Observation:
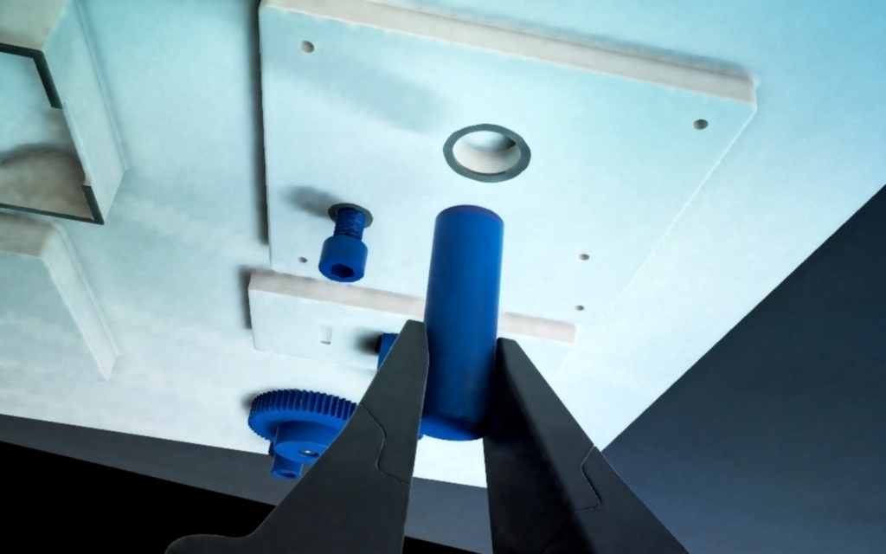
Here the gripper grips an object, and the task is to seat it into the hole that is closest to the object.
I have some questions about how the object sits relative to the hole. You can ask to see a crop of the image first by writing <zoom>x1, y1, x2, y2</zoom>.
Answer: <zoom>280, 10, 730, 460</zoom>
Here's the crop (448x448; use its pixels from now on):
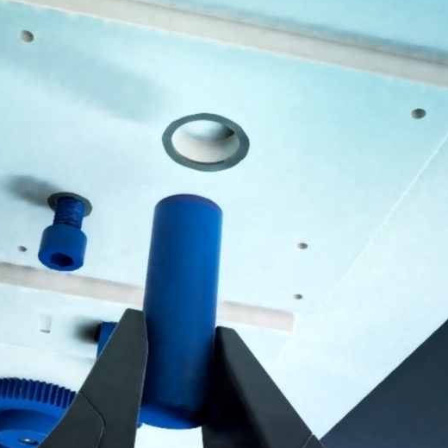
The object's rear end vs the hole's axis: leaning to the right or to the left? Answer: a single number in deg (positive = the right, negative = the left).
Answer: 0
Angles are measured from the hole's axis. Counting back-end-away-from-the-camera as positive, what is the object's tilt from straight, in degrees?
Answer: 3 degrees
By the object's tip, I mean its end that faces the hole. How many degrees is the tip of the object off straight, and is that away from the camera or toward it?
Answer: 3°, toward the camera
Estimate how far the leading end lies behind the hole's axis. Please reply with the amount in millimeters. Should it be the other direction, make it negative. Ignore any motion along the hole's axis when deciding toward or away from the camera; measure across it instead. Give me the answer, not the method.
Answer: -3
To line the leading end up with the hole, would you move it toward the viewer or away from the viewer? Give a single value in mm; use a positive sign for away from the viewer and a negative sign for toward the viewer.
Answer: +3
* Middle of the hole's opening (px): (205, 143)
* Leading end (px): (188, 211)
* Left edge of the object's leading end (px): (154, 208)
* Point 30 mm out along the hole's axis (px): (195, 243)
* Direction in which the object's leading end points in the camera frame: [0.10, -0.87, 0.48]
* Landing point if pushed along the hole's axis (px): (196, 133)
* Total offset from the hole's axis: 4 mm
